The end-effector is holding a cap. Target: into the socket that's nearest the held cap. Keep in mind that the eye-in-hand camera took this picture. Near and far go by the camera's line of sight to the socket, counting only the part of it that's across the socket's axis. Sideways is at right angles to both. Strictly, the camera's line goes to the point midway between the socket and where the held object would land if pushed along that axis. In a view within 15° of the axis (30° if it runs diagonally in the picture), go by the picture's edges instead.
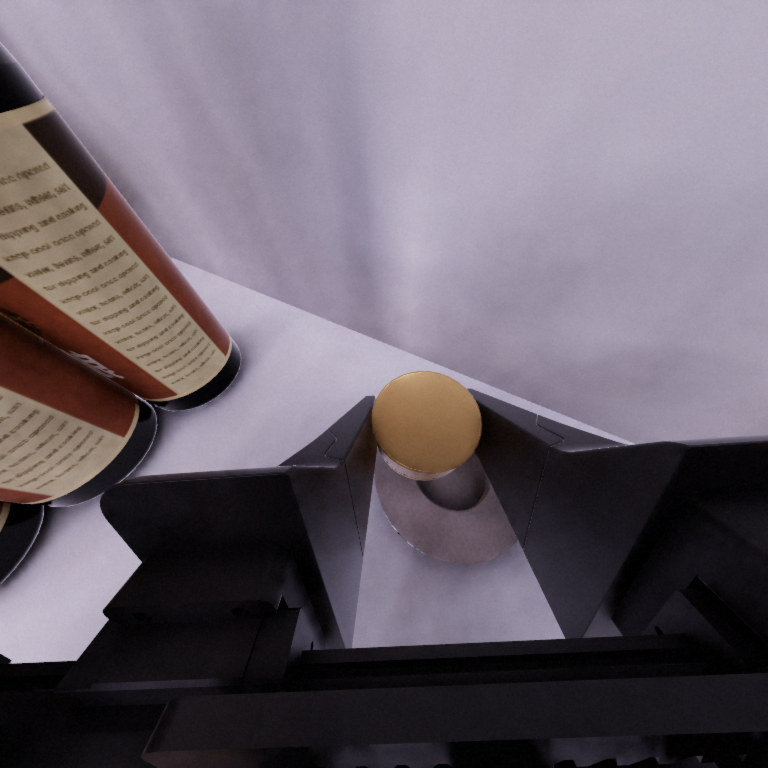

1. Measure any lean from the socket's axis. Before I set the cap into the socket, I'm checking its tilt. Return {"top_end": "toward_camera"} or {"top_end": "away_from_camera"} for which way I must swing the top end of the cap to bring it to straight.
{"top_end": "away_from_camera"}

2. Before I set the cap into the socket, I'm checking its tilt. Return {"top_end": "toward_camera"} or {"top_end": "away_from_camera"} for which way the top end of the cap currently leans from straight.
{"top_end": "toward_camera"}

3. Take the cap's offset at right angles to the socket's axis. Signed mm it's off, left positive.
19 mm

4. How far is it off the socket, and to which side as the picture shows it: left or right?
19 mm to the left
